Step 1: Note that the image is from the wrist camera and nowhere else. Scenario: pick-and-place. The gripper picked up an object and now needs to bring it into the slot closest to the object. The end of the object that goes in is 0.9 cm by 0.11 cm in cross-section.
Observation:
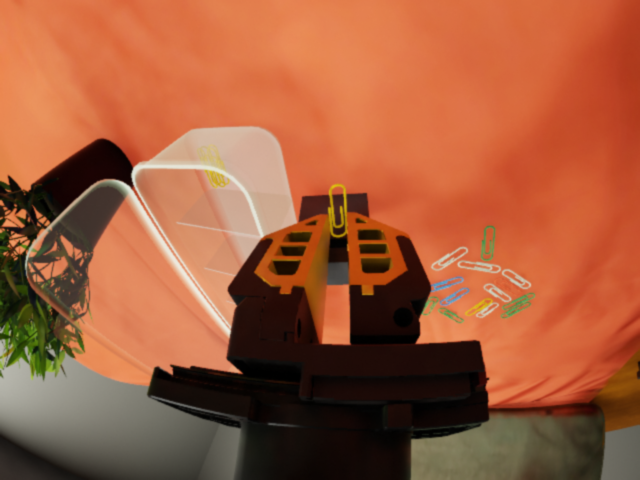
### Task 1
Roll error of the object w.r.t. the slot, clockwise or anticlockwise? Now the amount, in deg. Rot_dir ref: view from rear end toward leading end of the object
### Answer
12° anticlockwise
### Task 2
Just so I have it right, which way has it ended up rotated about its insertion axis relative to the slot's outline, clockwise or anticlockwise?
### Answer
Anticlockwise
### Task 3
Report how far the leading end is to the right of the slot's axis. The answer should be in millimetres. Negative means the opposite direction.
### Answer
0.1
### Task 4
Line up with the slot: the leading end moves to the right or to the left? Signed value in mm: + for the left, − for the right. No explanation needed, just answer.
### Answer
0.1
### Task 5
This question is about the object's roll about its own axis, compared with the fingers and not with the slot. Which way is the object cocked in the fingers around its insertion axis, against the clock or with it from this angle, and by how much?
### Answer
Against the clock, 13°
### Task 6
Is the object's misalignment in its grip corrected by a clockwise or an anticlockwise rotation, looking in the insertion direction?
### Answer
Clockwise
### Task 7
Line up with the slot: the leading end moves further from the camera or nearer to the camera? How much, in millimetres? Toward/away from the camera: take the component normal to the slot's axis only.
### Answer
0.8 mm nearer
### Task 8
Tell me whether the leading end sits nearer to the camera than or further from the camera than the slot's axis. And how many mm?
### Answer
0.8 mm further
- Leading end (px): [339, 236]
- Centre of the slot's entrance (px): [340, 243]
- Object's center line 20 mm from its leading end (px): [337, 208]
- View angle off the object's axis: 42°
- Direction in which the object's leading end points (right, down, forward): [0.11, 0.66, 0.75]
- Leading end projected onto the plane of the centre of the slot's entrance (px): [340, 241]
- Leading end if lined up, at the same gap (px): [339, 237]
